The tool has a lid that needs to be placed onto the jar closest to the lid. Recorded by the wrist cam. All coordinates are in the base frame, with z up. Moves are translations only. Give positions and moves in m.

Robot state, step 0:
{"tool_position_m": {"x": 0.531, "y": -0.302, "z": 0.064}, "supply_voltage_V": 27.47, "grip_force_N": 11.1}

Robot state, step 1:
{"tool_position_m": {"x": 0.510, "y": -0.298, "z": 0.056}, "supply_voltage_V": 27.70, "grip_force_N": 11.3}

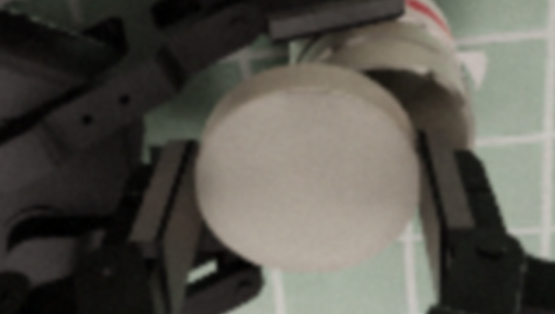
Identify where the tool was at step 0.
{"x": 0.531, "y": -0.302, "z": 0.064}
